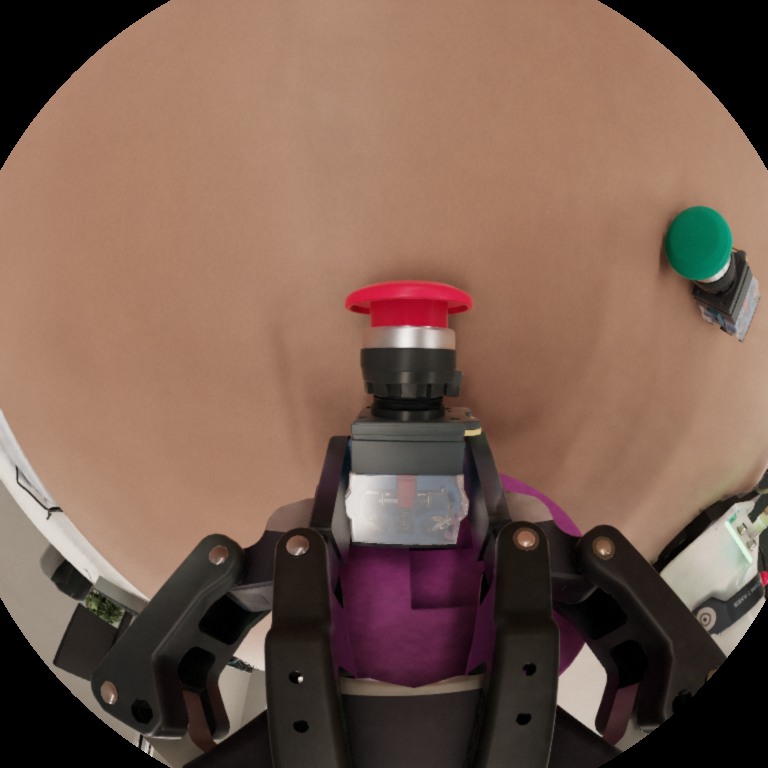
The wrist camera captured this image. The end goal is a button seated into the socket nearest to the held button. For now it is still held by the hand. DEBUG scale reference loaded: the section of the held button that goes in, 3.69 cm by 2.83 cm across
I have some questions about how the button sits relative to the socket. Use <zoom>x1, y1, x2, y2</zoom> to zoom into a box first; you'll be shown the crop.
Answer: <zoom>130, 180, 590, 640</zoom>
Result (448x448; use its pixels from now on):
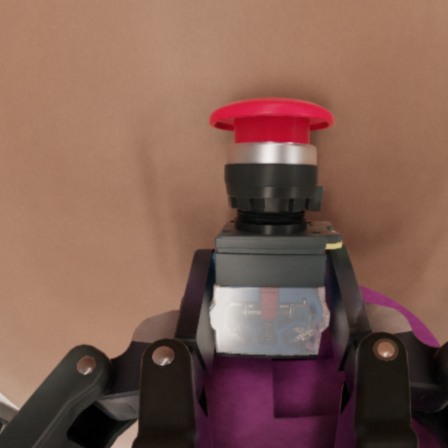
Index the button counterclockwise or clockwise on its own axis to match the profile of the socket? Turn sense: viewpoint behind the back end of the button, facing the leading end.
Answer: counterclockwise
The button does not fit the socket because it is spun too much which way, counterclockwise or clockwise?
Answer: clockwise
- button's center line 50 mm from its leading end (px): [271, 199]
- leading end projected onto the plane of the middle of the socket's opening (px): [266, 348]
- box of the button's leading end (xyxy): [216, 318, 316, 361]
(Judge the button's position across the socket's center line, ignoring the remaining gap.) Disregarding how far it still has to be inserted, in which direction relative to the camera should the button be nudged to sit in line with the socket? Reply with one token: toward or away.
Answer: toward
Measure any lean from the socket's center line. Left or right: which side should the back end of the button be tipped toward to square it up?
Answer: Right
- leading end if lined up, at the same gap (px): [331, 368]
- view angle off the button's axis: 58 degrees
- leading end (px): [267, 338]
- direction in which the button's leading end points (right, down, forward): [-0.01, 1.00, 0.09]
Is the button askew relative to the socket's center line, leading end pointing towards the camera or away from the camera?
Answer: towards
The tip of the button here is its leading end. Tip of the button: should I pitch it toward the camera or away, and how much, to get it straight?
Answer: Away, 23°
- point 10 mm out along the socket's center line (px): [333, 363]
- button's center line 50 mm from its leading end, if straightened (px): [278, 224]
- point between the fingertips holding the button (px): [268, 263]
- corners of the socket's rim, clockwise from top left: [271, 343], [368, 338], [387, 406], [273, 418]
